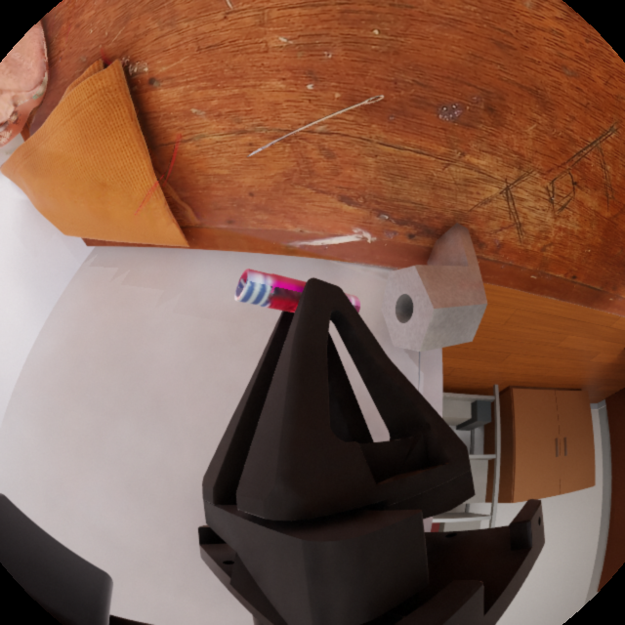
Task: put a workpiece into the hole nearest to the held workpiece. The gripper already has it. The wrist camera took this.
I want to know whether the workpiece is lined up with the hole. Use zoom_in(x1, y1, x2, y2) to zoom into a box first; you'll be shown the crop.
zoom_in(200, 170, 450, 420)
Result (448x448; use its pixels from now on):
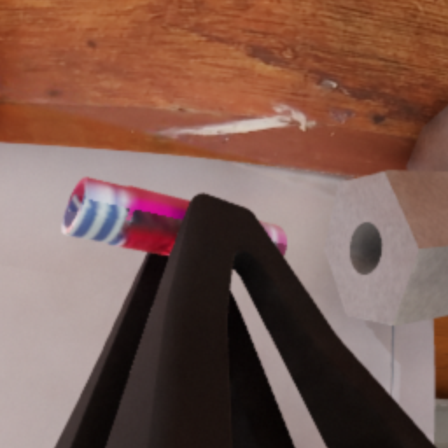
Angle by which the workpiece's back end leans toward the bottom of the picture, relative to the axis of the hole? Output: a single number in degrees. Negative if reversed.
-12
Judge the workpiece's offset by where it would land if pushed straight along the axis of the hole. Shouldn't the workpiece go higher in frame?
No
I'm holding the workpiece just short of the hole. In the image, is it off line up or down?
up
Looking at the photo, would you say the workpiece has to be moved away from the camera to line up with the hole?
Yes
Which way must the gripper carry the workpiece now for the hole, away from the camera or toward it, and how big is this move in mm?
Away from the camera, 2.9 mm.
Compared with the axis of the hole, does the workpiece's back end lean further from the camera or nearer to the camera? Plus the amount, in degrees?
18° nearer
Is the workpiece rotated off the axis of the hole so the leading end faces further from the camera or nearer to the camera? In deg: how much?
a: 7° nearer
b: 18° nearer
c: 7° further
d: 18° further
d
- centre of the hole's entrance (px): [365, 248]
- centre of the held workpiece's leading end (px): [270, 248]
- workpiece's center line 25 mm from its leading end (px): [183, 229]
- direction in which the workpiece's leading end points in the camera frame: [0.82, 0.16, 0.55]
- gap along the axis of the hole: 0.0298 m
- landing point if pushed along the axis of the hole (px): [370, 240]
